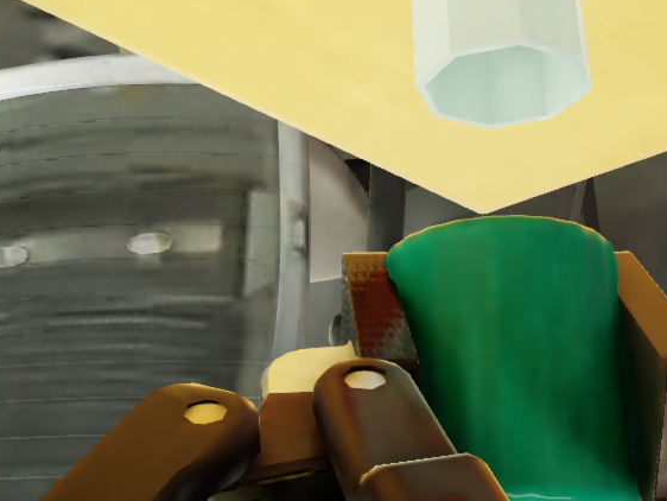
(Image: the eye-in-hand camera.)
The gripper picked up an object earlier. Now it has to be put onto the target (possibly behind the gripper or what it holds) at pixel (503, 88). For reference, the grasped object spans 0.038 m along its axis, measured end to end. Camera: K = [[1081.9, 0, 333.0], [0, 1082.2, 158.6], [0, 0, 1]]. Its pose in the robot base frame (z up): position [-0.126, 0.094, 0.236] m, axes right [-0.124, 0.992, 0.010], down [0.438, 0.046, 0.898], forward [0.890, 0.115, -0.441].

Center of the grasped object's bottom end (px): [496, 254]
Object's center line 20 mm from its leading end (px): [506, 386]
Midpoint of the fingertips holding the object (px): [481, 308]
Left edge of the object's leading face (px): [383, 261]
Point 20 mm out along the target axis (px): [513, 199]
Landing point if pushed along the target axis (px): [482, 83]
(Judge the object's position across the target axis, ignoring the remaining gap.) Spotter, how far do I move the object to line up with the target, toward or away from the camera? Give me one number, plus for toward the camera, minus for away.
-2 mm
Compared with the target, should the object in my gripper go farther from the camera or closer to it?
It should go farther from the camera.
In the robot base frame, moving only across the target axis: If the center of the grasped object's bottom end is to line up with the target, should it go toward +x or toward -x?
+x
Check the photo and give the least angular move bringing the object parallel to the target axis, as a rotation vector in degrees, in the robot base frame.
[0, -1, 0]
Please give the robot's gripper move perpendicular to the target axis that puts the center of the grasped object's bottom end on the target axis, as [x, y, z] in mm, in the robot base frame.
[1.3, 3.9, 0.0]
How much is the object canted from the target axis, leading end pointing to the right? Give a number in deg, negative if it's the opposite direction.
1
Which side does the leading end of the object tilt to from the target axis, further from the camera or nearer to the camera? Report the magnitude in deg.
Nearer, 1°
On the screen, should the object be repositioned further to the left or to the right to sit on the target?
It should be repositioned further to the right.
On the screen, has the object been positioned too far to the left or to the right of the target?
It has been positioned too far to the left.
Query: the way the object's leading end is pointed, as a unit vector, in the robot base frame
[-0.01, 0.01, -1.00]
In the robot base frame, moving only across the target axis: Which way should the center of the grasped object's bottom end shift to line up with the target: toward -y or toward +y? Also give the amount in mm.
+y, 4 mm
